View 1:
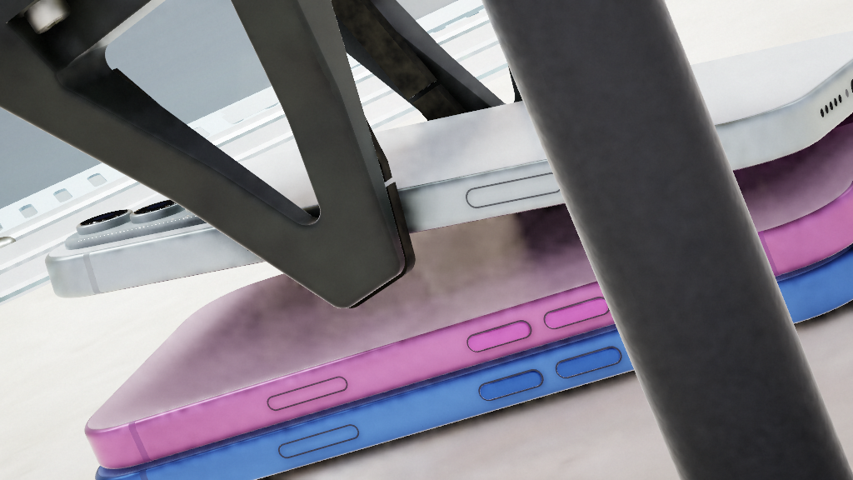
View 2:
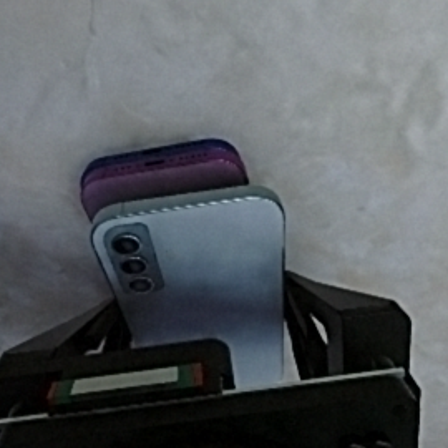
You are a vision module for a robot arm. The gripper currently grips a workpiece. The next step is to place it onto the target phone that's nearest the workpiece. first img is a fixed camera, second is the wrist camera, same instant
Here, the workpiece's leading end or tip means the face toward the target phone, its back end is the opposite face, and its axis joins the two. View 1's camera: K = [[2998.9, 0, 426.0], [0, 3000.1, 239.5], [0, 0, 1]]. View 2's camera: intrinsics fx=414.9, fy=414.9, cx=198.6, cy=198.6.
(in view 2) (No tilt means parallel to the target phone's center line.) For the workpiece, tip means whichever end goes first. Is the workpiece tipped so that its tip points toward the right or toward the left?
Its tip points toward the left.
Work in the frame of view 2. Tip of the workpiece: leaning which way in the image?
Left
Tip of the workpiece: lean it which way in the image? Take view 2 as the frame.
Right
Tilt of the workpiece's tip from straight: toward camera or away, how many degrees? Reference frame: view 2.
Toward, 4°
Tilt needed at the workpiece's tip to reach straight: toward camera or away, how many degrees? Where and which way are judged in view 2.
Away, 4°
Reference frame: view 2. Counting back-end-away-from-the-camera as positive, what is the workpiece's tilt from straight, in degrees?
4 degrees
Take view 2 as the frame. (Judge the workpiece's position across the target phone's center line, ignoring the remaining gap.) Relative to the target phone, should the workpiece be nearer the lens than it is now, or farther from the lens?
Farther
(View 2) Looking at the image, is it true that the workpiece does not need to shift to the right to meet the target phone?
Yes
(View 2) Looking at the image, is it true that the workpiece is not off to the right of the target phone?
No
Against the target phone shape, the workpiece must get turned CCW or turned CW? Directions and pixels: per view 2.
CCW
